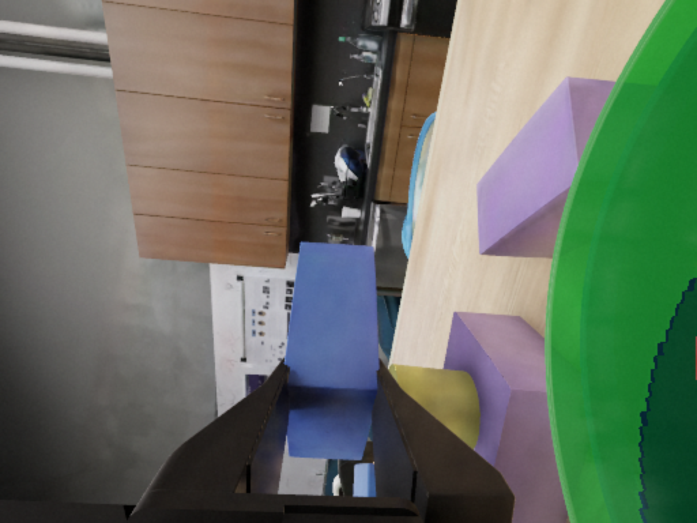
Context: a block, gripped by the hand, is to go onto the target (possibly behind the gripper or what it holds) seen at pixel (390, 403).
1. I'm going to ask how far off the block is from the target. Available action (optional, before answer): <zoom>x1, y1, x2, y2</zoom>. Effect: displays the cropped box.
<zoom>150, 183, 490, 523</zoom>
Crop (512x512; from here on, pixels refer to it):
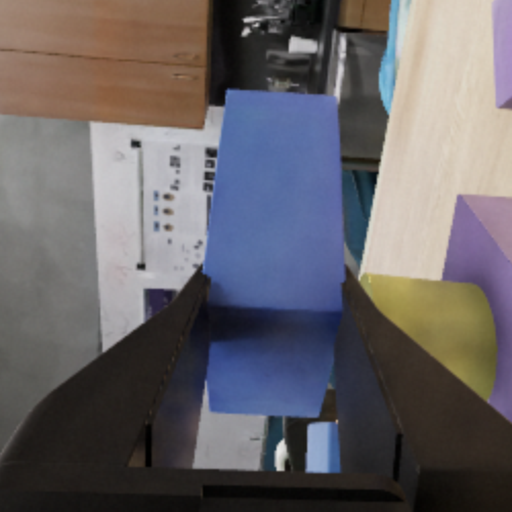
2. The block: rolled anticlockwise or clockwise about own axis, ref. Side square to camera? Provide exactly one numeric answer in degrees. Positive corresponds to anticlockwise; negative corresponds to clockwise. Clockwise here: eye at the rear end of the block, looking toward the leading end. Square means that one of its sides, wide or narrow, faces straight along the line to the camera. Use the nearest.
+32
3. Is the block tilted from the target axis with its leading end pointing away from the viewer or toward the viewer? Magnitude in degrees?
2° toward
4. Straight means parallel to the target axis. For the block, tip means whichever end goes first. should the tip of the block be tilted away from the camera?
yes
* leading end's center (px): (328, 257)
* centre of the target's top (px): (362, 332)
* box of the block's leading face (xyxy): [316, 92, 348, 421]
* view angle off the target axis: 79°
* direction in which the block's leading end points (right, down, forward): [1.00, 0.06, 0.04]
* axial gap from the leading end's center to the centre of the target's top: 12.5 mm
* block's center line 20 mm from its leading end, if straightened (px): (268, 253)
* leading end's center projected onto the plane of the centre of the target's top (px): (366, 259)
